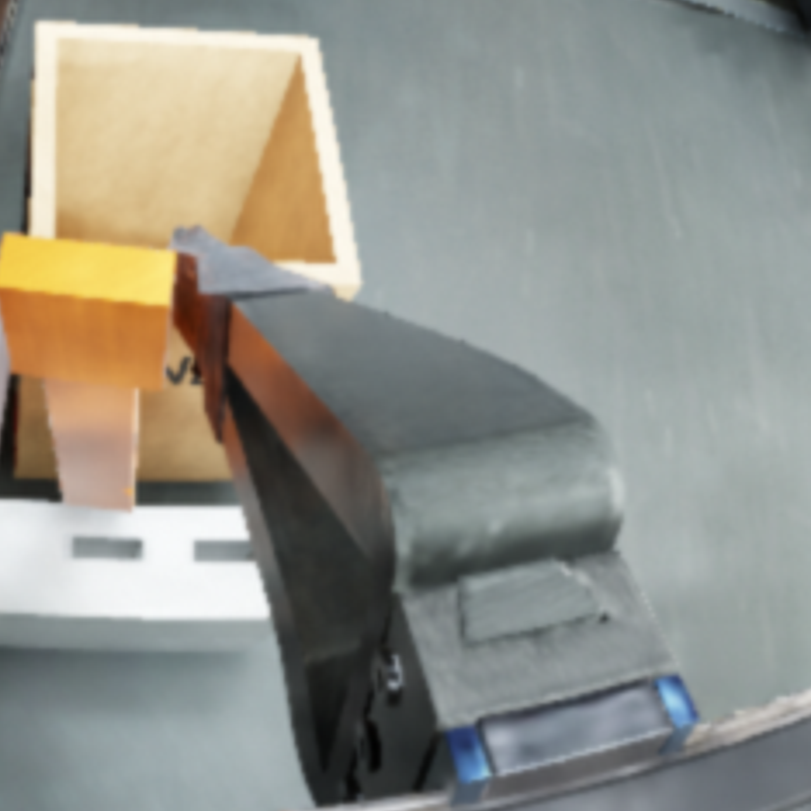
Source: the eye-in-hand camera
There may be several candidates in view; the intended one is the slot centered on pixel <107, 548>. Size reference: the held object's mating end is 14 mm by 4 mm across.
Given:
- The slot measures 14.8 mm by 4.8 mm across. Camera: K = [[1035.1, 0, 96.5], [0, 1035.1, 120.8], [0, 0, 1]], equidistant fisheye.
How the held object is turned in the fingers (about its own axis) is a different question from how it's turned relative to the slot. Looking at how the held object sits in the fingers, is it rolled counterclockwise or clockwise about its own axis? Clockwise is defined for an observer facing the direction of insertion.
Clockwise
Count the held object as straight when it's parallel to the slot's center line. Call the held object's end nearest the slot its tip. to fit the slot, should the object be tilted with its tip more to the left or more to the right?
left
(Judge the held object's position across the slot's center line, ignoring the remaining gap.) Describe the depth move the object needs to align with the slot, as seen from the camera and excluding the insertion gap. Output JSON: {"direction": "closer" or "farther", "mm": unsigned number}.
{"direction": "closer", "mm": 8}
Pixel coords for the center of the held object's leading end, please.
(99, 499)
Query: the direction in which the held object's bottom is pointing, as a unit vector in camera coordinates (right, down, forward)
[0.02, 0.62, 0.78]
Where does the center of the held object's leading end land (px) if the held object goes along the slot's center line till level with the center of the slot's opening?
(97, 505)
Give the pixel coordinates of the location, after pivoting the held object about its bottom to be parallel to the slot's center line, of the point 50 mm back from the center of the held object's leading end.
(128, 411)
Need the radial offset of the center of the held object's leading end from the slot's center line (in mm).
10 mm
